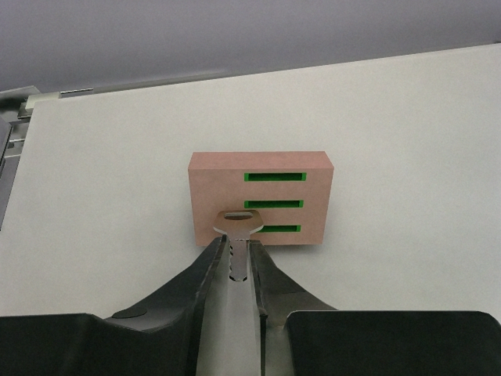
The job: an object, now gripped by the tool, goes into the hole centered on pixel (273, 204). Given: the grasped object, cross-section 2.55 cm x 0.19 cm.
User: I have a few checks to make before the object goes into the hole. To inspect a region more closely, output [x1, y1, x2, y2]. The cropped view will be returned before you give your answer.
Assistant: [140, 130, 360, 350]
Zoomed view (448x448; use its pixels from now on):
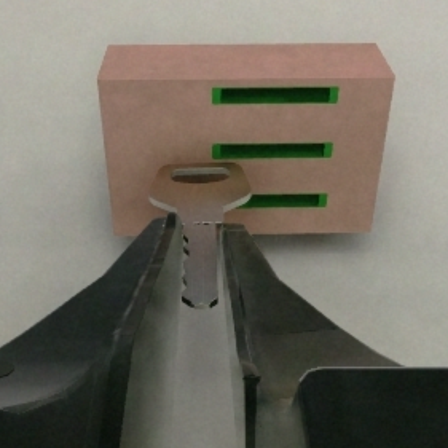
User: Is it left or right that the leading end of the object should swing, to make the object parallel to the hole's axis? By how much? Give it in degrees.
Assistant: 0°
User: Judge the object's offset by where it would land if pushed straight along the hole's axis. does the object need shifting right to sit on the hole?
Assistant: yes
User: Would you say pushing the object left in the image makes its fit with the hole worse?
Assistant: Yes
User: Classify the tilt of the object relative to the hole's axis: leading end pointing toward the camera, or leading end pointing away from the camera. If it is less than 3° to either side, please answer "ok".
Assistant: ok
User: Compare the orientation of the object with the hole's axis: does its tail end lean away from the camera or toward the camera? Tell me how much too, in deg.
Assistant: 1° toward
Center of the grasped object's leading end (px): (200,165)
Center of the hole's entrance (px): (272,150)
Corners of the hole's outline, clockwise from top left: (220,144), (324,143), (323,156), (220,158)
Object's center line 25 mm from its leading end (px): (199,225)
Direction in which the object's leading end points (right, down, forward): [-0.03, -0.48, 0.88]
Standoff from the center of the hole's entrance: 2.9 mm
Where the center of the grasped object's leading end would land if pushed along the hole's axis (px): (200,159)
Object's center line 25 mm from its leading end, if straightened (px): (199,227)
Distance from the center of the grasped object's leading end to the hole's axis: 19.5 mm
